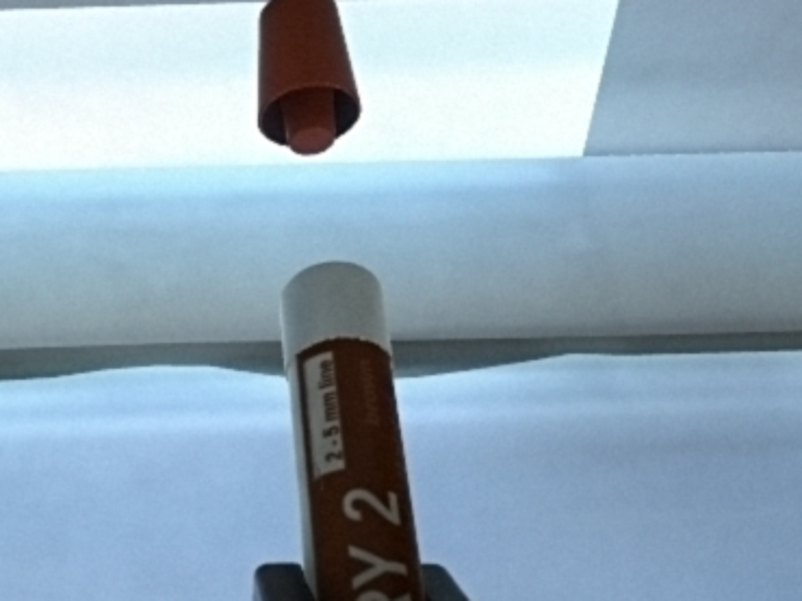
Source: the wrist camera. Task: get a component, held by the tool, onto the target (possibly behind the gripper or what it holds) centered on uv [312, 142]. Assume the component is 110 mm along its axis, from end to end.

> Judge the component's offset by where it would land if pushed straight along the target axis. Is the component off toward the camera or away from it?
away
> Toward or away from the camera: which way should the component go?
Toward the camera
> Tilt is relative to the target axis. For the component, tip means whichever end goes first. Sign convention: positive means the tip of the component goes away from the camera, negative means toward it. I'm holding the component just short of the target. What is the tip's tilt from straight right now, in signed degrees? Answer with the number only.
14
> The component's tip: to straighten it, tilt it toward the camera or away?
Toward, by 14°.
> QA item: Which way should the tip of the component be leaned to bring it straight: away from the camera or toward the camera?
The tip should be leaned 14° toward the camera.
